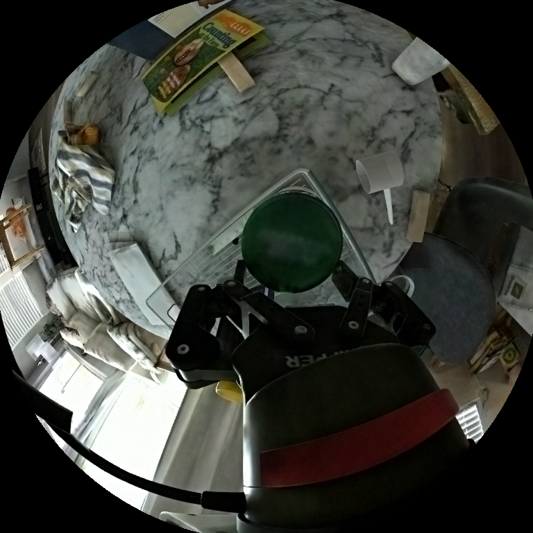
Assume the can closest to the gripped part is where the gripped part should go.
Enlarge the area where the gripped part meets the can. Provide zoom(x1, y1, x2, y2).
zoom(200, 150, 370, 320)
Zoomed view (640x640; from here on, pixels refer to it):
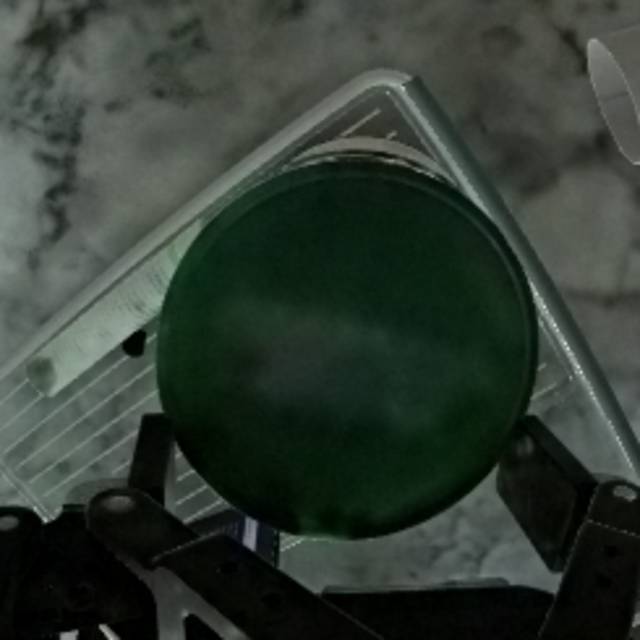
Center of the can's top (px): (357, 301)
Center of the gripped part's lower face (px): (351, 357)
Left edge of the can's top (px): (206, 285)
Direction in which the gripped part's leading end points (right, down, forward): [-0.05, -0.37, 0.93]
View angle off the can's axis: 18.2°
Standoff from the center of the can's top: 45 mm
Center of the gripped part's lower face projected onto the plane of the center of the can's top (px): (358, 296)
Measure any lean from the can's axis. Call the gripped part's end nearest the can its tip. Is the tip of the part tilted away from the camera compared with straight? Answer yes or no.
yes
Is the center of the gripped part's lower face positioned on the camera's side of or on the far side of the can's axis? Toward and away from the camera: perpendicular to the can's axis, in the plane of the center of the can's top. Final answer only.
Camera's side
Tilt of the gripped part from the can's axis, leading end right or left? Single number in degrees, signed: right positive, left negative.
-12.3
